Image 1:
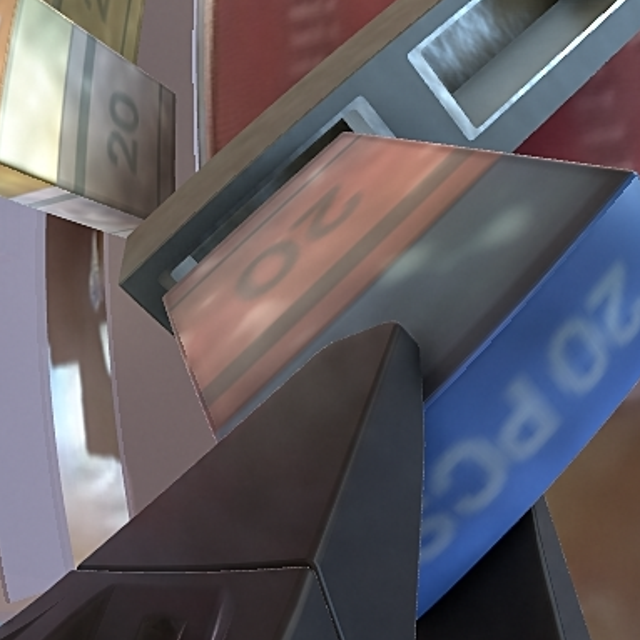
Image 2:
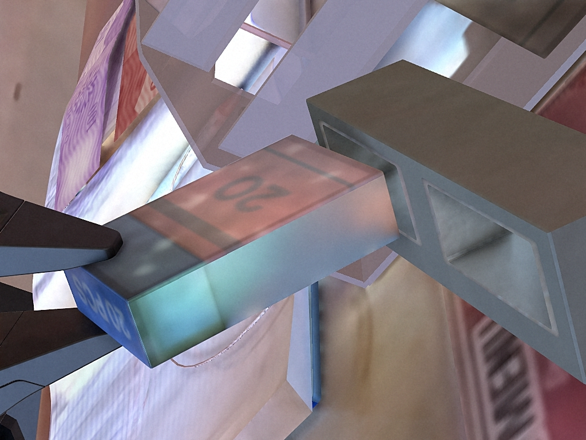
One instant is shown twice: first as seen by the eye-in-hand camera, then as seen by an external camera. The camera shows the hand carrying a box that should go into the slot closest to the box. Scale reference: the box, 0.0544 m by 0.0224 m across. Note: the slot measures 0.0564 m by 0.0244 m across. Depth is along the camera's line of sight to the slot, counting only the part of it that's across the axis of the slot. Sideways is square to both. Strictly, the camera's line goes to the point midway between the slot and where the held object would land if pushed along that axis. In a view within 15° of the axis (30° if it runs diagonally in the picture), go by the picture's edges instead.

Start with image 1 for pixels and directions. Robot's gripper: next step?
Tilt the box's back end 8 deg left, pivoting on its leading end. Turn it 2 deg counterclockwise, as seen from its back end. Shift the box 4.2 mm right and 0.7 mm closer to the camera. Then slide it straight in.
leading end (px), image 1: (285, 249)
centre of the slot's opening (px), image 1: (295, 228)
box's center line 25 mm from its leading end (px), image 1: (324, 278)
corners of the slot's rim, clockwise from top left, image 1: (169, 274), (354, 107), (417, 184), (242, 342)
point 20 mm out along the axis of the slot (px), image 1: (314, 257)
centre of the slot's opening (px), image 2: (367, 179)
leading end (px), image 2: (343, 183)
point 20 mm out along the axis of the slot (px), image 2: (309, 204)
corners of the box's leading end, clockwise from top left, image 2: (290, 133), (383, 170), (401, 238), (308, 195)
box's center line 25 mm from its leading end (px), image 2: (275, 217)
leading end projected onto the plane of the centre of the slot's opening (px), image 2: (361, 176)
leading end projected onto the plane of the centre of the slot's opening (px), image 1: (281, 240)
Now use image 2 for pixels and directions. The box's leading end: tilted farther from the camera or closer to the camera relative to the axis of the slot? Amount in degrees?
8 deg farther
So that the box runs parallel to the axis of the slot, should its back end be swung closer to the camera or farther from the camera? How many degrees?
8 deg farther
